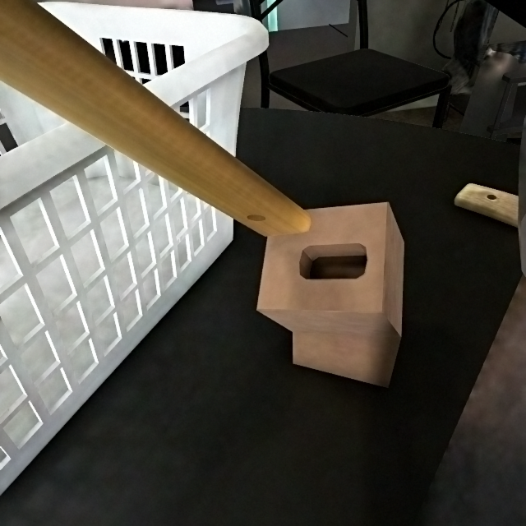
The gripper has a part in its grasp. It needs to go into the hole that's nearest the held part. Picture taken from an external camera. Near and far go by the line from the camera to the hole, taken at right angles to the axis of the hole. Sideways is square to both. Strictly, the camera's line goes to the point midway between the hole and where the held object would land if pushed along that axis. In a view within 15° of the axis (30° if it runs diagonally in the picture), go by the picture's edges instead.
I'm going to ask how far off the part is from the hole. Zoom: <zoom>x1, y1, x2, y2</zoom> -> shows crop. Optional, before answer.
<zoom>110, 60, 400, 350</zoom>
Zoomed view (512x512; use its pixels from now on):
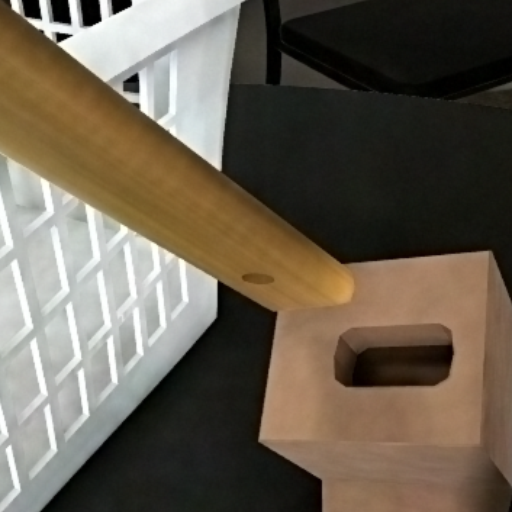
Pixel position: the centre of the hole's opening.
(391, 355)
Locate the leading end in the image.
(312, 293)
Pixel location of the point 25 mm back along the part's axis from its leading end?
(244, 247)
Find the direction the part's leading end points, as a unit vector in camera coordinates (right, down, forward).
[0.50, 0.24, 0.83]
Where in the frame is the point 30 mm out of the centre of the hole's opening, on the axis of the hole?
(337, 288)
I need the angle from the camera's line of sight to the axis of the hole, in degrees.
27.8
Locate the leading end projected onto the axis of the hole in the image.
(370, 329)
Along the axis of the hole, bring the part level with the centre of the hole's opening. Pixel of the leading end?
(336, 320)
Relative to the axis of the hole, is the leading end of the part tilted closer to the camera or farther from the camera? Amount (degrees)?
3.0 deg farther
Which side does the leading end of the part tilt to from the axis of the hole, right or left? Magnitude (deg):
7.5 deg right
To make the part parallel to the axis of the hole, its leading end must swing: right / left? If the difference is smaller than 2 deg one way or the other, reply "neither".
Left
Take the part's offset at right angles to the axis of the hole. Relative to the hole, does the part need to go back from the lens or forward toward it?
Forward toward the lens, 14.5 mm.
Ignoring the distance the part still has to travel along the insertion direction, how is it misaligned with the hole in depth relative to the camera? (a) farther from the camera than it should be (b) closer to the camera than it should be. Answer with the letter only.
a
